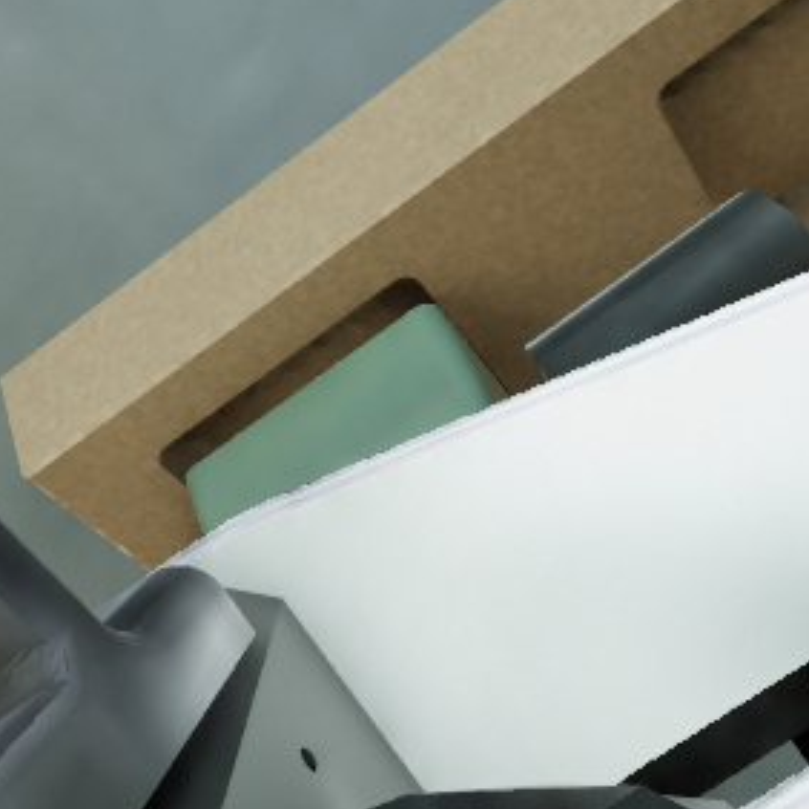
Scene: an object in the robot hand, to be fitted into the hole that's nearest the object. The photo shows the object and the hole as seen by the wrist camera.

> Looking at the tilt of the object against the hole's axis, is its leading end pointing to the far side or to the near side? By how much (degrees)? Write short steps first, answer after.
If it were straight, the object would be seen about 46° from end-on
It's seen about 45° from end-on
Its tail end leans 46 - 45 = 1° to the near side, so its leading end points to the far side
Final answer: Far side, 1°
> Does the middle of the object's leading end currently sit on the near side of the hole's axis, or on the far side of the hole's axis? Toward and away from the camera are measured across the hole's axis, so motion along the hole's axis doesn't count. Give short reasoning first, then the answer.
Leading end at [380, 468], hole at [361, 449]
Gap along the axis ≈ 3.2 mm
Pushed straight in, it lands at [372, 452]
Its miss has a component of 7.4 px to the far side
Scale that way ≈ 5.53 px/mm
Offset = 7.4 / 5.53 = 1.3 mm
Final answer: Far side
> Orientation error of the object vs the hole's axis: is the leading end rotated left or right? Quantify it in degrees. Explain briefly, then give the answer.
Leading end at [380, 468]
10 mm back along its center line: [405, 521]
If it were straight, that would be at [405, 521]
The difference has a component of 0.2 px left
At about 8.21 px/mm, that's 0.2 / 8.21 = 0.0 mm
Its tail end leans asin(0.0 / 10) = 0° that way
Final answer: 0°
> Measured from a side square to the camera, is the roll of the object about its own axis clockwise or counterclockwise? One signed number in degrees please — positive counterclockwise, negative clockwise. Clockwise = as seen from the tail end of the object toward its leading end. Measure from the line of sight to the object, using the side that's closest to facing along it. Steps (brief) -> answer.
Across its leading end, its midline runs from [263, 549] to [501, 384]
Square to the camera, that would run from [247, 531] to [513, 405]
So it's rolled about 13° counterclockwise
Final answer: 13
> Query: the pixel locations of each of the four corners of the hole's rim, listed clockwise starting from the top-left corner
[150, 457], [409, 269], [549, 441], [320, 599]
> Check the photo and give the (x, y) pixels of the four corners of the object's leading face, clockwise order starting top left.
[176, 475], [429, 294], [563, 461], [339, 615]
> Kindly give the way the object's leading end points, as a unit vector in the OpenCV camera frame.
[-0.31, -0.65, 0.69]
